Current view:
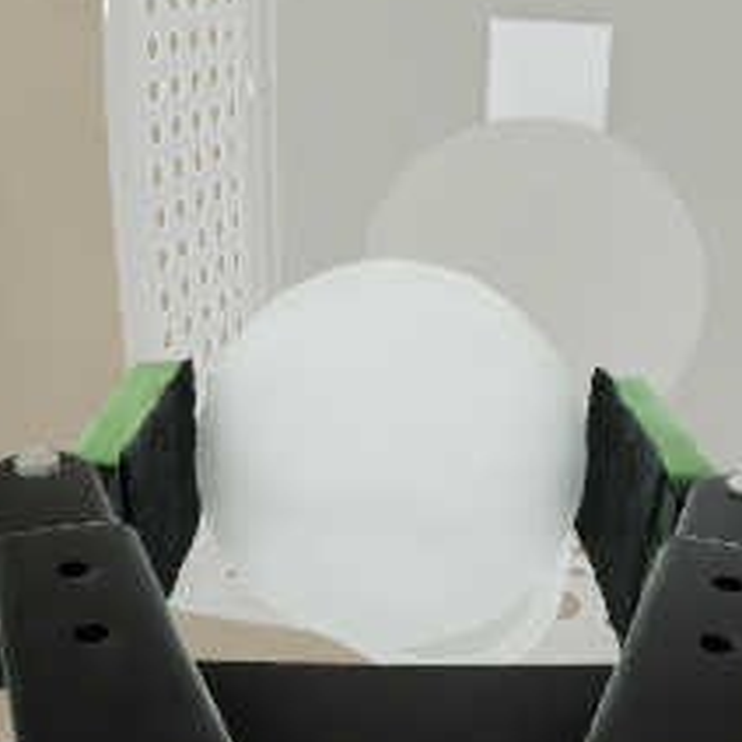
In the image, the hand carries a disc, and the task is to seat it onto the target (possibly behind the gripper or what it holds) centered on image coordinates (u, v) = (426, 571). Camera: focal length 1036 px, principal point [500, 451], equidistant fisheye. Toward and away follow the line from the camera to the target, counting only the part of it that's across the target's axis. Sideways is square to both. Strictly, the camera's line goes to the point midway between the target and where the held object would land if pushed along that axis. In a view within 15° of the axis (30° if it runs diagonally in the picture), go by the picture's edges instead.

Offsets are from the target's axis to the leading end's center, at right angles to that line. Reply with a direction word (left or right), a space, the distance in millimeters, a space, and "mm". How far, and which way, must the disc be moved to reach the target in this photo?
right 13 mm
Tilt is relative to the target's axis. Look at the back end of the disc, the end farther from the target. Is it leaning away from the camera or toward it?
Toward it
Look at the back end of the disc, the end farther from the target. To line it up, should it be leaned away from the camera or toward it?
Away
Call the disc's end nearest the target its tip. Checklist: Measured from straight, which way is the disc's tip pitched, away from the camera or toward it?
The tip is pitched 16° away from the camera.
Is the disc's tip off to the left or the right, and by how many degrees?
The left, 9°
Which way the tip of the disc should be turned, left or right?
It should be turned to the right.
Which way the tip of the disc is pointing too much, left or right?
It points too much to the left.
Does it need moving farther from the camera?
Yes.
